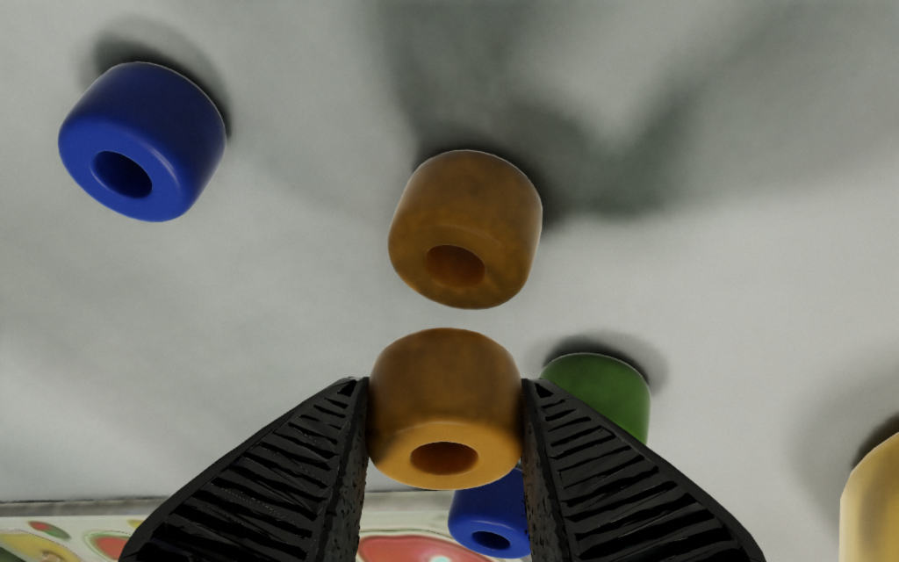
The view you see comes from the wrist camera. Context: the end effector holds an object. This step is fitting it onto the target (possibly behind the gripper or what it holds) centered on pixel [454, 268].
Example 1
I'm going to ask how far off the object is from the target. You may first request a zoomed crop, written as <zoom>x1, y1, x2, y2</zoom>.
<zoom>370, 60, 770, 460</zoom>
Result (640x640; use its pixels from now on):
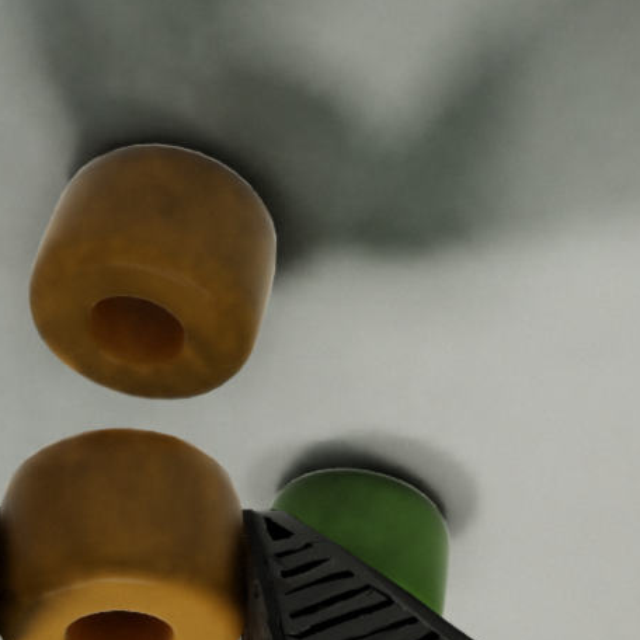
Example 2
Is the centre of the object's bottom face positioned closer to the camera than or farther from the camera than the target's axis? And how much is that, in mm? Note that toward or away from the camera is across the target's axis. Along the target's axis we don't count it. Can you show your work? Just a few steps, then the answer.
Leading end at (121, 490), target at (135, 333)
Gap along the axis ≈ 13.6 mm
Pushed straight on, it lands at (148, 400)
Its miss has a component of 60.0 px farther from the camera
Scale that way ≈ 5.18 px/mm
Offset = 60.0 / 5.18 = 11.6 mm
Answer: farther, 11.6 mm
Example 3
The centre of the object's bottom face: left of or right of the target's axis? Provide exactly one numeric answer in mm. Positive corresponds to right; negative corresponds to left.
3.8
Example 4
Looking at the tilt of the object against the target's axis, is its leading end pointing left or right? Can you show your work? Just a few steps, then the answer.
Leading end at (121, 490)
10 mm back along its center line: (120, 564)
If it were straight, that would be at (99, 562)
The difference has a component of 20.6 px right
At about 8.97 px/mm, that's 20.6 / 8.97 = 2.3 mm
Its rear end leans asin(2.3 / 10) = 13° that way, so its leading end points left
Answer: left
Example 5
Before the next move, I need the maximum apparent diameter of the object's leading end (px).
228 px
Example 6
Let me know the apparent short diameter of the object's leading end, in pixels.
128 px
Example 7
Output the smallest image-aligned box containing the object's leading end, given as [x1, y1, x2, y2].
[7, 421, 235, 550]
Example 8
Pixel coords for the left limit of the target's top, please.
(27, 300)
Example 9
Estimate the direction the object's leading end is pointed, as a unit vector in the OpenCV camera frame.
[0.01, -0.77, 0.64]
